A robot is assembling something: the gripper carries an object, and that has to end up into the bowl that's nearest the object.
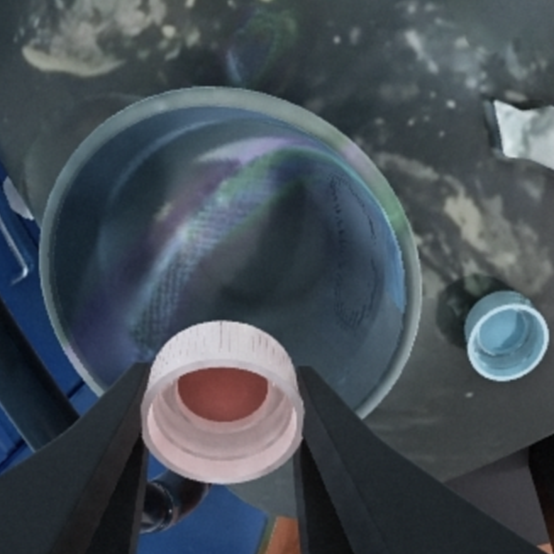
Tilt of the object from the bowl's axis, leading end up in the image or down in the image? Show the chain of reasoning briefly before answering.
Leading end at (223, 379)
10 mm back along its center line: (222, 408)
If it were straight, that would be at (209, 404)
The difference has a component of 2.6 px down in the image
At about 4.11 px/mm, that's 2.6 / 4.11 = 0.6 mm
Its tail end leans asin(0.6 / 10) = 3° that way, so its leading end points up in the image
Answer: up

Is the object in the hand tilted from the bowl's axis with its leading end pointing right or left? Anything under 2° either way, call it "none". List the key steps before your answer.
Leading end at (223, 379)
10 mm back along its center line: (222, 408)
If it were straight, that would be at (209, 404)
The difference has a component of 13.0 px right
At about 4.93 px/mm, that's 13.0 / 4.93 = 2.6 mm
Its tail end leans asin(2.6 / 10) = 15° that way, so its leading end points left
Answer: left

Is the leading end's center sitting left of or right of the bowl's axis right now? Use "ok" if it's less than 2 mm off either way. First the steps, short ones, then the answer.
Leading end at (223, 379), bowl at (209, 299)
Gap along the axis ≈ 31.2 mm
Pushed straight in, it lands at (255, 320)
Its miss has a component of 46.4 px right
Scale that way ≈ 3.66 px/mm
Offset = 46.4 / 3.66 = 12.7 mm
Answer: right

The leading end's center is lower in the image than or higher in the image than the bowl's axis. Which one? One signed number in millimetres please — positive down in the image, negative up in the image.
4.8
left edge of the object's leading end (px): (153, 379)
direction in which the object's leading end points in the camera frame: [0.01, -0.28, 0.96]
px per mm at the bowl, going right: 3.6
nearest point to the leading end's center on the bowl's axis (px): (166, 351)
